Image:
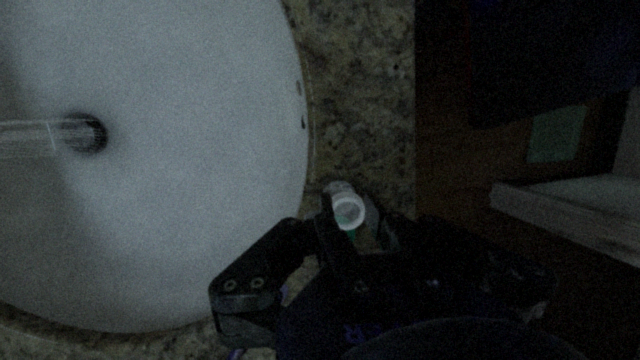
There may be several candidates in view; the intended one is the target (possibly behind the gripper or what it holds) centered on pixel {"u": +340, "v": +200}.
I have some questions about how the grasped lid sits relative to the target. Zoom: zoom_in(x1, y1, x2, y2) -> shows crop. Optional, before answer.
zoom_in(290, 180, 390, 280)
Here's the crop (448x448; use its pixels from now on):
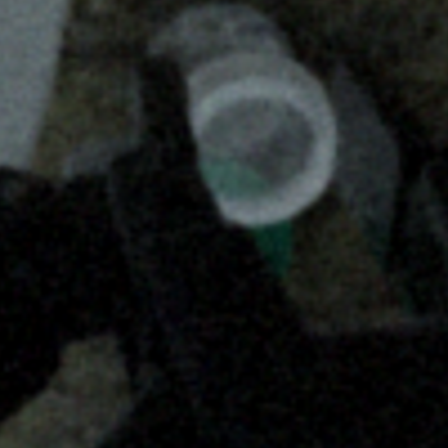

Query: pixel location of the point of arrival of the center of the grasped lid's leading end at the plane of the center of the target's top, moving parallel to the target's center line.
x=236, y=114

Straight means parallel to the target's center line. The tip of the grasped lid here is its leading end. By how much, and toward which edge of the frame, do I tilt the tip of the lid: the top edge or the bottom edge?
6° toward the bottom edge

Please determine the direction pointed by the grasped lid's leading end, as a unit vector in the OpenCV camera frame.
[-0.06, -0.35, 0.94]

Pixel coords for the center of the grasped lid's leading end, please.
x=247, y=130

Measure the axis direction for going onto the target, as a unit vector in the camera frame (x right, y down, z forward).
[-0.13, -0.24, 0.96]

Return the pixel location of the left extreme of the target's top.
x=154, y=94

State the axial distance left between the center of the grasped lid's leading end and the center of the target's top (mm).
9 mm

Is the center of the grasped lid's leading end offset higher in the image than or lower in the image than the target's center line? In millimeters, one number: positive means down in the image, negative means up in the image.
5

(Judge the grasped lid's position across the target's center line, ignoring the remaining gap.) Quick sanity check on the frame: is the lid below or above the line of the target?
Below

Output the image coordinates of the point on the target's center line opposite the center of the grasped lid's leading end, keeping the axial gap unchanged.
x=235, y=106

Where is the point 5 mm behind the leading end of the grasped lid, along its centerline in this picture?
x=252, y=144

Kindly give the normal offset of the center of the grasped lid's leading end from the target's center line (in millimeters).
5 mm
